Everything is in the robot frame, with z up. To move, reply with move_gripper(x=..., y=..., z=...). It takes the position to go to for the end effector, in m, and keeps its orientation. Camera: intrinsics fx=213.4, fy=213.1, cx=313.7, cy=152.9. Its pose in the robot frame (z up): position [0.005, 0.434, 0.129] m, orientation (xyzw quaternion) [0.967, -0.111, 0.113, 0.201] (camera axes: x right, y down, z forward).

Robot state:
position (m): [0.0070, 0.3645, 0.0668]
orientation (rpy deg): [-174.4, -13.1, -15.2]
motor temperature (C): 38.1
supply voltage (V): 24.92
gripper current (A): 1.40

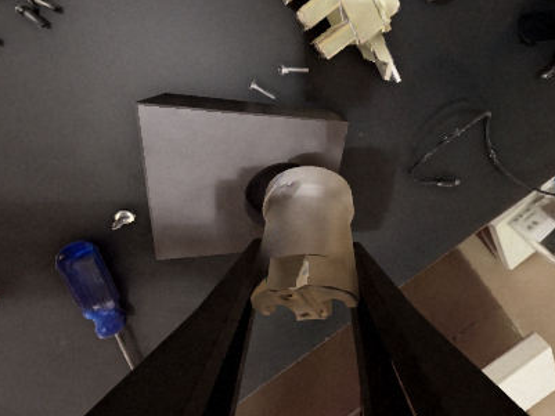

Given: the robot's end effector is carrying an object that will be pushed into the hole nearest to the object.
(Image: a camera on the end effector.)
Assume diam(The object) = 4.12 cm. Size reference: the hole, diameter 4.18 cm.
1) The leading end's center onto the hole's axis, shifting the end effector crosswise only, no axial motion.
move_gripper(x=-0.0046, y=0.3593, z=0.0668)
